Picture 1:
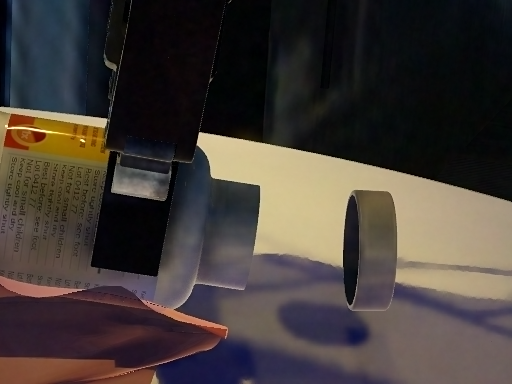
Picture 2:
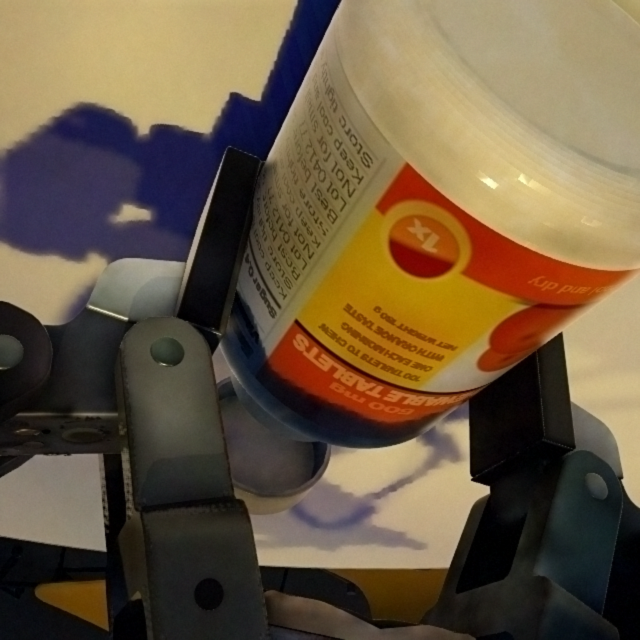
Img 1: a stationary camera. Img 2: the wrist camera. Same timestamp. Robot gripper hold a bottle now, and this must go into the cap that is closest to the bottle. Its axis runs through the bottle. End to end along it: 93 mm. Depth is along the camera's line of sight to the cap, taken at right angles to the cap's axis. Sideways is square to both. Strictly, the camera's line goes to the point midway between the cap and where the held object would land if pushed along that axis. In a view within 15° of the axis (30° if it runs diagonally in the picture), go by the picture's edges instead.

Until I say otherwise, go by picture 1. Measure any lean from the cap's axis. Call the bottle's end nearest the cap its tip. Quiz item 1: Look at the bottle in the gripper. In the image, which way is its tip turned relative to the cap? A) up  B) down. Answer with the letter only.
B

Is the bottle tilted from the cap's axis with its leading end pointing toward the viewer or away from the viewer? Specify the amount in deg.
toward, 0.2°

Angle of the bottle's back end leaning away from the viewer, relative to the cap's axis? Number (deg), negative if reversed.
0.2

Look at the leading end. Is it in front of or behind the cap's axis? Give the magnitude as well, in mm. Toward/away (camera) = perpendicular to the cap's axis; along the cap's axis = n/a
in front, 3.1 mm
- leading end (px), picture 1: (251, 237)
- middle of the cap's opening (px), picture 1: (351, 250)
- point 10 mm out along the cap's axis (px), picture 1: (321, 249)
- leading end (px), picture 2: (299, 372)
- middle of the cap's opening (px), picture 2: (266, 430)
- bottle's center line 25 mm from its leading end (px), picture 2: (344, 318)
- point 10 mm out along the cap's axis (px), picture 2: (277, 411)
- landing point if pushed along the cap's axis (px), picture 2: (257, 441)
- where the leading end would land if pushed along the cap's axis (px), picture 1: (352, 240)
